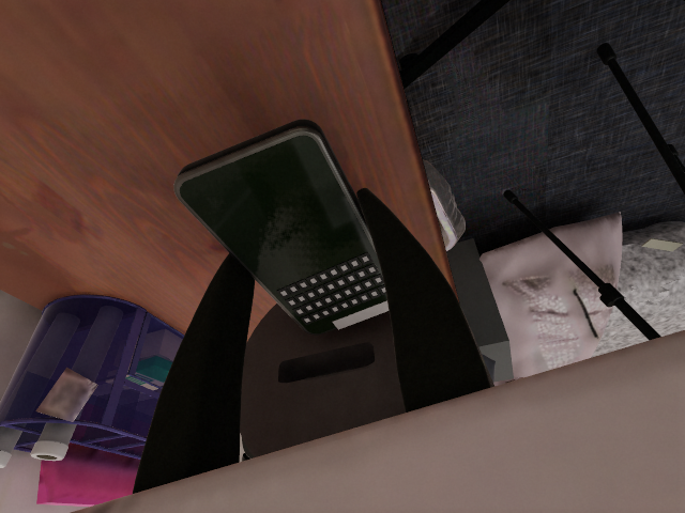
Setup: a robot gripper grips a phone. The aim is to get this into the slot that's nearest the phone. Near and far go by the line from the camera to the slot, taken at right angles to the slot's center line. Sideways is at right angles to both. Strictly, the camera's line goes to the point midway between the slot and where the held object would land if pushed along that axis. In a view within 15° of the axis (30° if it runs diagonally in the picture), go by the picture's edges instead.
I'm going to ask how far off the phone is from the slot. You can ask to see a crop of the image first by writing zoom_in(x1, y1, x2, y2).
zoom_in(130, 20, 550, 440)
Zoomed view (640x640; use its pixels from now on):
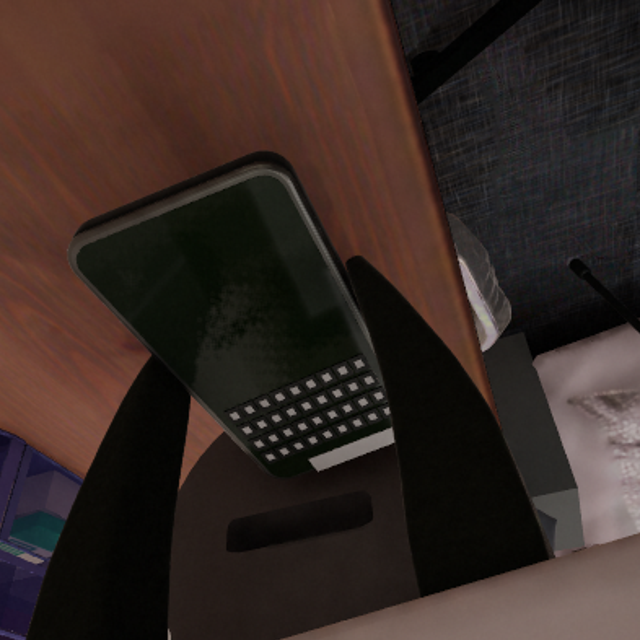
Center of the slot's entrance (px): (296, 522)
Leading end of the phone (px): (348, 448)
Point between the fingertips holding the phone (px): (266, 325)
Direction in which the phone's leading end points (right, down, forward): [0.46, 0.67, 0.58]
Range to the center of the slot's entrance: 22.3 cm
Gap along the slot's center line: 18 mm
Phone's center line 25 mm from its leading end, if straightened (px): (320, 412)
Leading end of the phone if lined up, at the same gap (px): (274, 502)
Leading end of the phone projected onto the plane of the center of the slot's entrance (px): (366, 471)

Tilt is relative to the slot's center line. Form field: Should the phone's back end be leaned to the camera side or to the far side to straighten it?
The back end should be leaned 11.5° to the camera side.

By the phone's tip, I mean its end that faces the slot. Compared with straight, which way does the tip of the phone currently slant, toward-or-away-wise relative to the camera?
Toward the camera

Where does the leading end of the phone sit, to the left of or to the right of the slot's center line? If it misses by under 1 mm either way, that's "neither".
Right

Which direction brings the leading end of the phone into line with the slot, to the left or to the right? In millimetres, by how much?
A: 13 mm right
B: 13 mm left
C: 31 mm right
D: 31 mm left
D

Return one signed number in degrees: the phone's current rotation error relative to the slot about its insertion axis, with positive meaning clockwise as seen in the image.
-5.6
